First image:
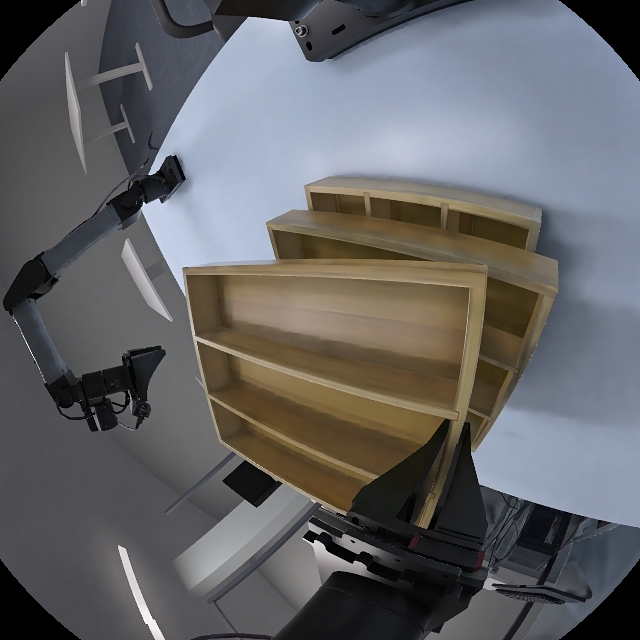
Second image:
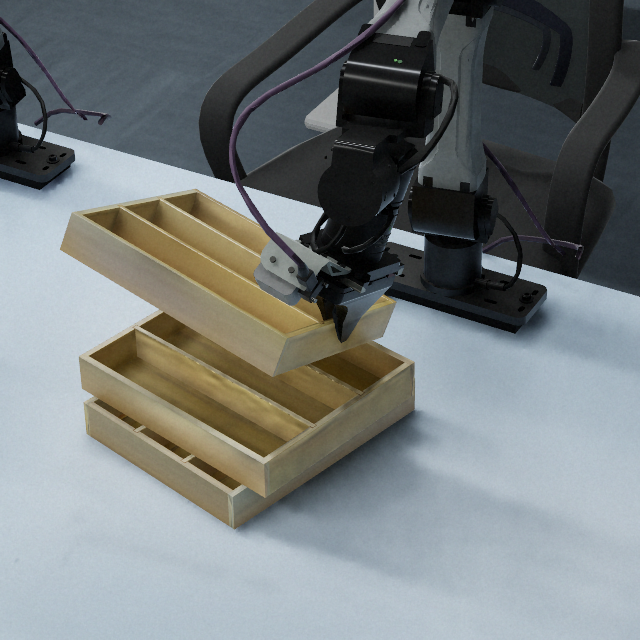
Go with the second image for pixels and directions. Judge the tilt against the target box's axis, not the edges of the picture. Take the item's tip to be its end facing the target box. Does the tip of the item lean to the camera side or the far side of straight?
It leans to the camera side, by 11°.
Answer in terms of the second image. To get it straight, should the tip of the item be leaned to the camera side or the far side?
Lean it 11° to the far side.
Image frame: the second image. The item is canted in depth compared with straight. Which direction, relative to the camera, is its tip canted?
Toward the camera
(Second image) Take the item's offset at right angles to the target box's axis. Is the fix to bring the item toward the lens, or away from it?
Toward the lens, 15 mm.
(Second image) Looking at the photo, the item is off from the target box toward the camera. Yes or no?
No
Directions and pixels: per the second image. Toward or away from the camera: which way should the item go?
Toward the camera
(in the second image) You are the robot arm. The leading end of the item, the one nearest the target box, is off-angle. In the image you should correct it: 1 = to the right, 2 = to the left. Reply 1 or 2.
1
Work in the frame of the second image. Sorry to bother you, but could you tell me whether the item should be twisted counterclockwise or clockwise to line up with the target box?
Clockwise
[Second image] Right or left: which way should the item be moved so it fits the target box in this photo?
right
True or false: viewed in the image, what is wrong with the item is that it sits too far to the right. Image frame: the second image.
False
